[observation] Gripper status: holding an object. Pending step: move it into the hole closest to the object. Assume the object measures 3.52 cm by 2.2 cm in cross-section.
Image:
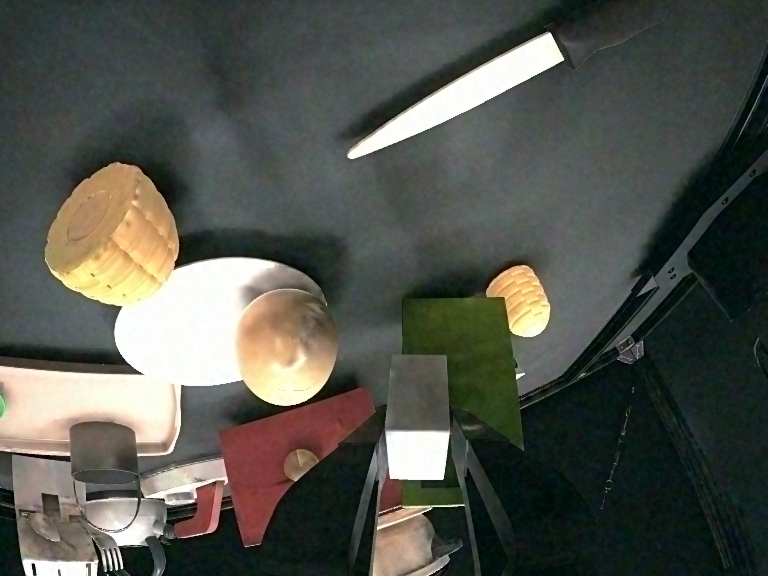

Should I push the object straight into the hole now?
Not yet. Swing the object's tail end 21 degrees down in the image, pivoting on its leading end. Turn it 2 degrees counterclockwise, as seen from its tail end. Shift the object 13.0 mm right. Then slide it straight in.

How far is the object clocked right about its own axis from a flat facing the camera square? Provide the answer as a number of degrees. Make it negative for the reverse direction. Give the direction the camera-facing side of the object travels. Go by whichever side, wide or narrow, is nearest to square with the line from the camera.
-1

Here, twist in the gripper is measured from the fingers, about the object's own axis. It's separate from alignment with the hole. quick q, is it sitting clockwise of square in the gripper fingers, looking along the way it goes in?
yes
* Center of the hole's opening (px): [445, 448]
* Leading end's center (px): [417, 443]
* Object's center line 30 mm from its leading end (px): [418, 400]
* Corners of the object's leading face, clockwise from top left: [395, 410], [442, 410], [443, 481], [389, 480]
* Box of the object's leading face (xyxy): [389, 410, 443, 481]
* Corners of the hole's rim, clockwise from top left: [419, 410], [469, 409], [472, 486], [419, 488]
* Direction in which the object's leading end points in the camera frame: [0.06, 0.82, 0.57]
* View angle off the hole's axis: 11 degrees

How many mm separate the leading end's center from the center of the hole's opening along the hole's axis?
Can't tell exactly when looking along the axis: roughly 1 to 20 mm. A side view would help.
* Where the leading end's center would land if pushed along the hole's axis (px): [416, 449]
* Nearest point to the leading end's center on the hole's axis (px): [449, 441]
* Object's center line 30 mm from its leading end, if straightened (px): [419, 428]
